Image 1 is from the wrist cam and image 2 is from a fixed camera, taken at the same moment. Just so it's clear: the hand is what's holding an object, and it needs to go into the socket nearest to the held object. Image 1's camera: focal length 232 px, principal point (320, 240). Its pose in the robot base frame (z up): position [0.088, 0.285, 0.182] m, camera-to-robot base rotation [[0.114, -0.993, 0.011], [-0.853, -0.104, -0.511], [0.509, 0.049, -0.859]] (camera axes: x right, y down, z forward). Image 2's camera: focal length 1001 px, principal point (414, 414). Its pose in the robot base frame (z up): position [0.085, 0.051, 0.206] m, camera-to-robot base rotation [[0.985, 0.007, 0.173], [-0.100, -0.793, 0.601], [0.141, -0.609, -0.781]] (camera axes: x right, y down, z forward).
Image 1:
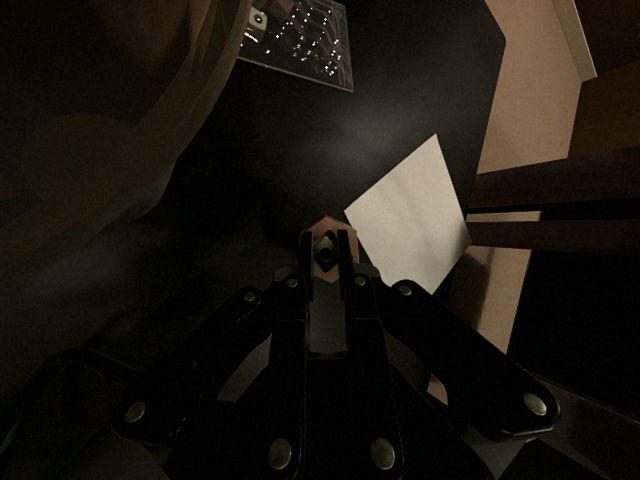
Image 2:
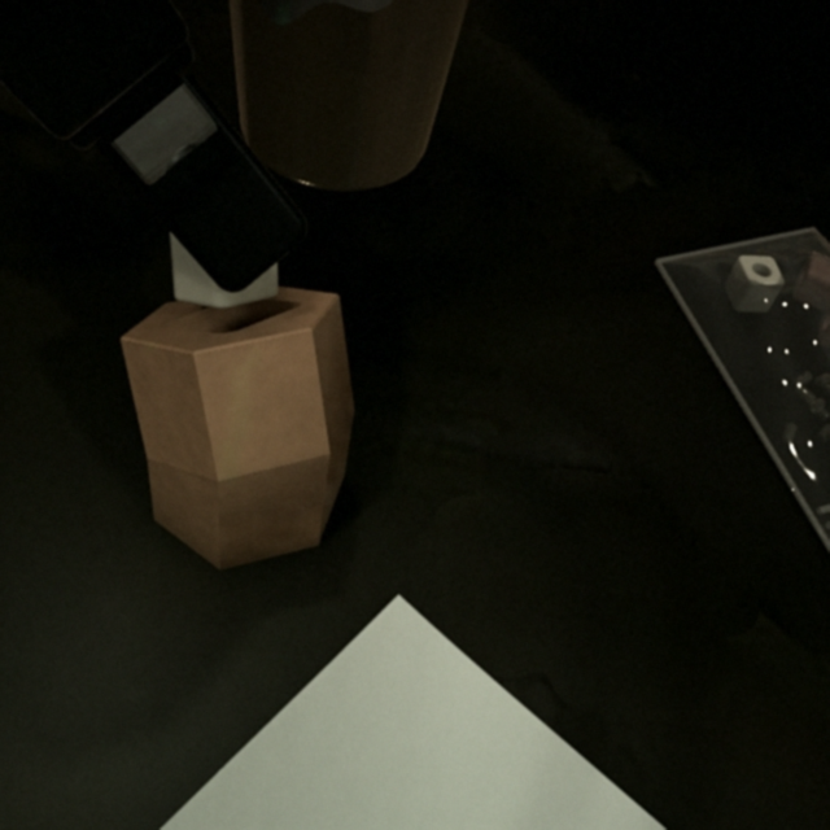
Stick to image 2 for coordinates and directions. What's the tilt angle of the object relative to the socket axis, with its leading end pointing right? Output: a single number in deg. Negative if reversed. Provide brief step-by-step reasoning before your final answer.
Leading end at (227, 298)
10 mm back along its center line: (224, 251)
If it were straight, that would be at (219, 251)
The difference has a component of 5.7 px right
At about 4.89 px/mm, that's 5.7 / 4.89 = 1.2 mm
Its tail end leans asin(1.2 / 10) = 7° that way, so its leading end points left
Answer: -7
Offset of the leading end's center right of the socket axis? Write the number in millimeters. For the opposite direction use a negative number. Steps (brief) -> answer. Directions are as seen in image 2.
Leading end at (227, 298), socket at (233, 314)
Gap along the axis ≈ 3.2 mm
Pushed straight in, it lands at (229, 312)
Its miss has a component of 2.7 px left
Scale that way ≈ 4.8 px/mm
Offset = 2.7 / 4.8 = 0.6 mm
Answer: -0.6
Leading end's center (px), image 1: (325, 252)
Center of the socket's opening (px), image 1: (328, 250)
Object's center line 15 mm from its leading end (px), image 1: (325, 254)
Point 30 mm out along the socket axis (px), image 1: (329, 261)
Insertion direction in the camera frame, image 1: [0.03, -0.16, 0.99]
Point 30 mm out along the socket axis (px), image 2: (207, 170)
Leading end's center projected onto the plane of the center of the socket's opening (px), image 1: (325, 251)
